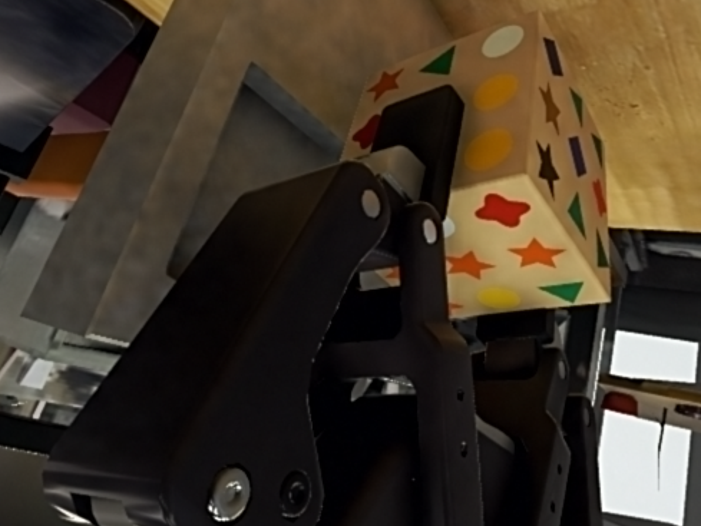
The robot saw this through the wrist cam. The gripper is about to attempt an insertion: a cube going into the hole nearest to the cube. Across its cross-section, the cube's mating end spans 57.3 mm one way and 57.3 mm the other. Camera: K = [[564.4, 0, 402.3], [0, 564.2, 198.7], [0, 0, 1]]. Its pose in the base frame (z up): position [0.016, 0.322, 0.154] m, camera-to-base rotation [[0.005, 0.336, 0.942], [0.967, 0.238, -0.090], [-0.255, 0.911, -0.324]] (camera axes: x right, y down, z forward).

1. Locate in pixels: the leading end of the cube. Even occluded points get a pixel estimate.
[396, 199]

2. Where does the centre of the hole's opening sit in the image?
[285, 208]

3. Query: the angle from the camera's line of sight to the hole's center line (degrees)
47

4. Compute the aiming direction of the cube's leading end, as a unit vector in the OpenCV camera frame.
[-0.83, 0.19, 0.53]

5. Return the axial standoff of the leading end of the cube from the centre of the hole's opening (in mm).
22

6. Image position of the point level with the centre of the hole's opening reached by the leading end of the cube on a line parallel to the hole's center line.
[340, 195]

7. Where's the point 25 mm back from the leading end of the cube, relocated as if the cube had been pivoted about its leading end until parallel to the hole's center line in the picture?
[468, 203]

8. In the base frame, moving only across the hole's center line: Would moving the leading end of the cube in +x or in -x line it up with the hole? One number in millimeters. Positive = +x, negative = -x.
-20

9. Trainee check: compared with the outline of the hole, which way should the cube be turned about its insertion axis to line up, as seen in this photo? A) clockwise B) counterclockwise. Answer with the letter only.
B

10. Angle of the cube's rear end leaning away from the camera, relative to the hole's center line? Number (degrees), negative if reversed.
-2

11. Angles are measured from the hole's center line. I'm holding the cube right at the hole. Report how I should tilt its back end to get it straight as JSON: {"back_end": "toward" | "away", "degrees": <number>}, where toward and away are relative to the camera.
{"back_end": "away", "degrees": 2}

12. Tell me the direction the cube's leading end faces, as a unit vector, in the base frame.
[0.56, -0.80, 0.22]

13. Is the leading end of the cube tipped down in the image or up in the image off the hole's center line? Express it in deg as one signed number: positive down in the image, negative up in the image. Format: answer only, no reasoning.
14

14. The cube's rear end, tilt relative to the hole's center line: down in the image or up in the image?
Up

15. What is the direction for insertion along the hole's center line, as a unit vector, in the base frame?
[0.47, -0.88, 0.00]

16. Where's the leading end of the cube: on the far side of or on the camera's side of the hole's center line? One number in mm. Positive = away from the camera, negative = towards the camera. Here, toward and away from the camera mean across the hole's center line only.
26
